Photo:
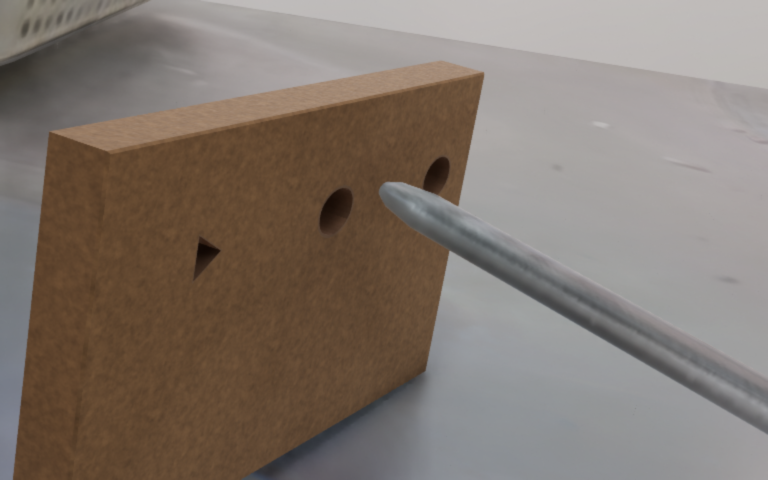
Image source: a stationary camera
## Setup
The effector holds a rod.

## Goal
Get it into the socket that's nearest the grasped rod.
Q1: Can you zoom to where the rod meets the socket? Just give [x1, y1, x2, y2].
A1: [280, 20, 590, 330]
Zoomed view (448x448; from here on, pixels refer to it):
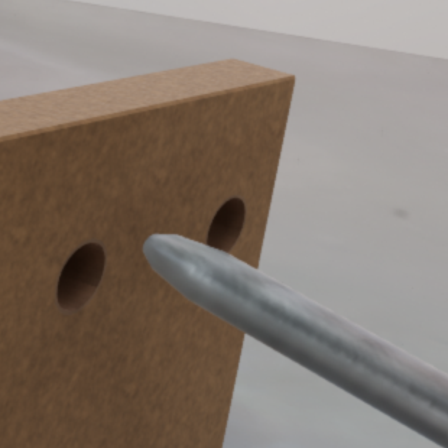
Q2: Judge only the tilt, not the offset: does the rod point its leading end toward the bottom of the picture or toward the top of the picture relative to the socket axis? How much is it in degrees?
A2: Up, 10°
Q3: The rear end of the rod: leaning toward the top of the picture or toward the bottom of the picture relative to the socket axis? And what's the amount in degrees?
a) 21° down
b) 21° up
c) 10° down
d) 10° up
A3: c
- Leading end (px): (150, 243)
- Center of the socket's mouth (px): (81, 277)
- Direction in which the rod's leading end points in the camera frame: [-0.79, -0.46, 0.42]
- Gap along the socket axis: 0.012 m
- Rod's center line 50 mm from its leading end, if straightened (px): (385, 319)
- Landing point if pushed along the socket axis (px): (97, 226)
